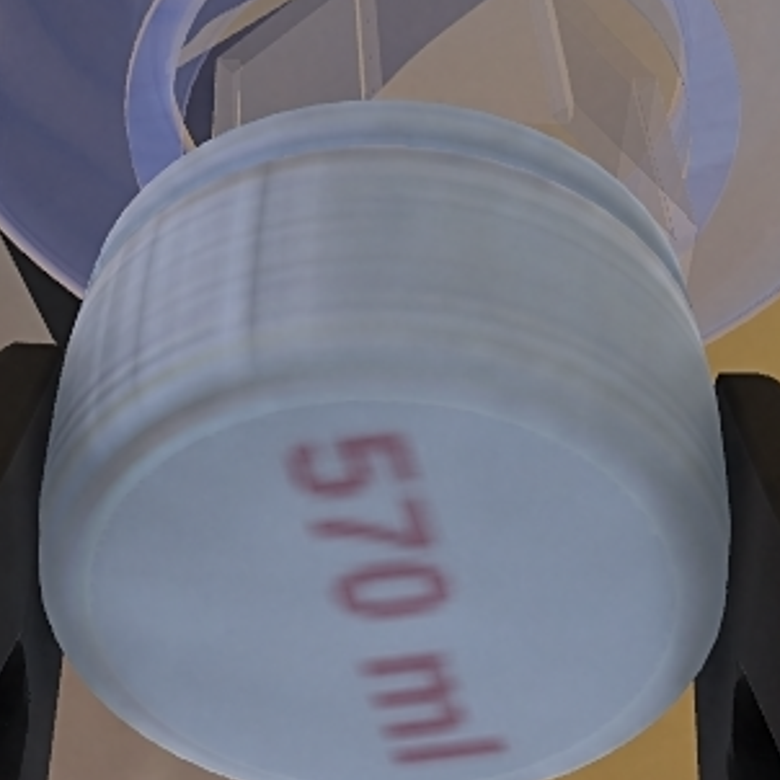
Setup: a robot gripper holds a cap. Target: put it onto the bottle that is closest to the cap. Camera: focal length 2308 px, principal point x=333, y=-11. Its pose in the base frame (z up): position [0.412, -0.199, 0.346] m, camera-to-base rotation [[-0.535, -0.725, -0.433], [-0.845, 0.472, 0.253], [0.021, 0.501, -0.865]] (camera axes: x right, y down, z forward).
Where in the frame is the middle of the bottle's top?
x=447, y=298
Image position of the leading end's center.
x=387, y=330
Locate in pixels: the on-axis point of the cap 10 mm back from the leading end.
x=384, y=471
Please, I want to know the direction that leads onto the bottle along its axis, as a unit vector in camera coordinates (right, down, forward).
[-0.02, -0.50, 0.86]
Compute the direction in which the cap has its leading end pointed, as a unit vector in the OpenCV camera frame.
[0.04, -0.58, 0.82]
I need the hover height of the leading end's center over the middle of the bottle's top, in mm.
2.6
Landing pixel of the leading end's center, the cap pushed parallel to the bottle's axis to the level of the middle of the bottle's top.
x=385, y=300
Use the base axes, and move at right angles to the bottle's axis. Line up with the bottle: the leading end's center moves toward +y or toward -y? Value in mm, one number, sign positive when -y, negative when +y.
+2.9
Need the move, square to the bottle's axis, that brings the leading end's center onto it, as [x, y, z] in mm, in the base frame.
[-1.7, -2.9, 0.0]
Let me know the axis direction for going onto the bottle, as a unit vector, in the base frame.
[0.00, 0.00, -1.00]
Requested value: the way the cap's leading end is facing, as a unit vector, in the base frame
[0.05, -0.10, -0.99]
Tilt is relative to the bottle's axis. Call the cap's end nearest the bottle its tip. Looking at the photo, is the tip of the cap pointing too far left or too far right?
It's pointing too far right.
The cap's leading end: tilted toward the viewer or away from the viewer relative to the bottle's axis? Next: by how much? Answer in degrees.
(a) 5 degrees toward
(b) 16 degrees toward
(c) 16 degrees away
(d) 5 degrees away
a
